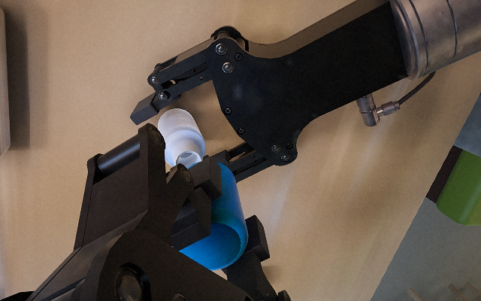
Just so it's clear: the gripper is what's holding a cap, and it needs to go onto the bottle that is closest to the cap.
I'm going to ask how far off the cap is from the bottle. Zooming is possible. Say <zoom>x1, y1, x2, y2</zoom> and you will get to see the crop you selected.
<zoom>120, 100, 320, 300</zoom>
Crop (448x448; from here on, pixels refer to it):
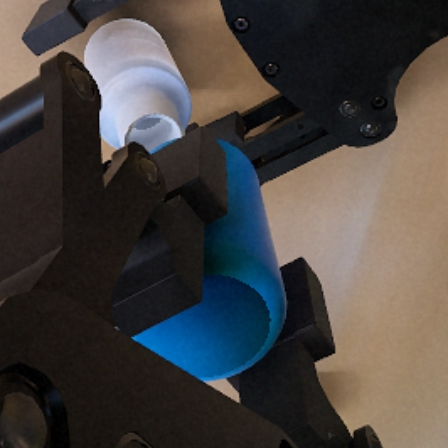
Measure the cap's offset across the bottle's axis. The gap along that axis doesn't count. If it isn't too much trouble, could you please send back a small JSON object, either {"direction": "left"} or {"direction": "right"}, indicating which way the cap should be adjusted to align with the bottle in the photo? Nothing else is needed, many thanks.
{"direction": "left"}
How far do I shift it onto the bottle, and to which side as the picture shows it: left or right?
5 mm to the left
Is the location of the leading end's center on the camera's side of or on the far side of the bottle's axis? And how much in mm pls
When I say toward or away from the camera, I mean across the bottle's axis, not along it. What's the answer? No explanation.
Camera's side, 4 mm
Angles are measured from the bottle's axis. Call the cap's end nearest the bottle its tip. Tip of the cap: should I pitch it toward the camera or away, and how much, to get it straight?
Toward, 2.8°
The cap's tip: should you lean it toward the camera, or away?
toward
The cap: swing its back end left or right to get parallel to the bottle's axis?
Right
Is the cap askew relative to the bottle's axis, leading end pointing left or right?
Right
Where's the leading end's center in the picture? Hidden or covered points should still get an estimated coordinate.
[194, 193]
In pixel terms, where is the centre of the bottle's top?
[153, 139]
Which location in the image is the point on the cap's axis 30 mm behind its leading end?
[201, 294]
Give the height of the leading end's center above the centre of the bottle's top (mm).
36 mm
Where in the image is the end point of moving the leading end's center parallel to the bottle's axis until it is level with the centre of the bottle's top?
[165, 118]
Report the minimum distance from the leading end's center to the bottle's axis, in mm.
6 mm
